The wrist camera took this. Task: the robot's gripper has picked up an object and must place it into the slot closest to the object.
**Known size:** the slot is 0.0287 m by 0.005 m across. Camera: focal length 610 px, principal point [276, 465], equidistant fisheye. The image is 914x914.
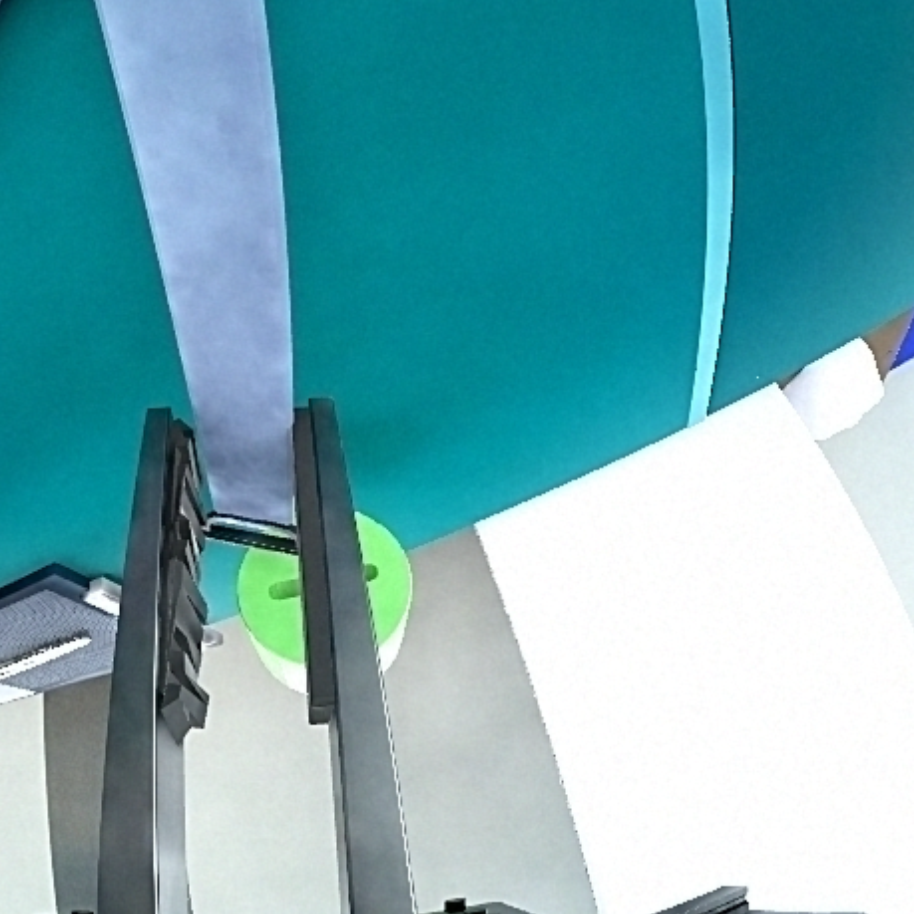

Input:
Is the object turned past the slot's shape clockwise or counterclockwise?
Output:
clockwise
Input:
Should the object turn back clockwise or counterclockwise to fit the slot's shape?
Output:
counterclockwise
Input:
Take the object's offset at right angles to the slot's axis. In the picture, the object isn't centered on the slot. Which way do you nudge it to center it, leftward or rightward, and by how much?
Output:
Rightward, 14.1 mm
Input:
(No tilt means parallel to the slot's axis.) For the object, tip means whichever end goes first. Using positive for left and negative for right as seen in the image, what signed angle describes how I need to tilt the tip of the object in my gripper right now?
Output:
-1.8°
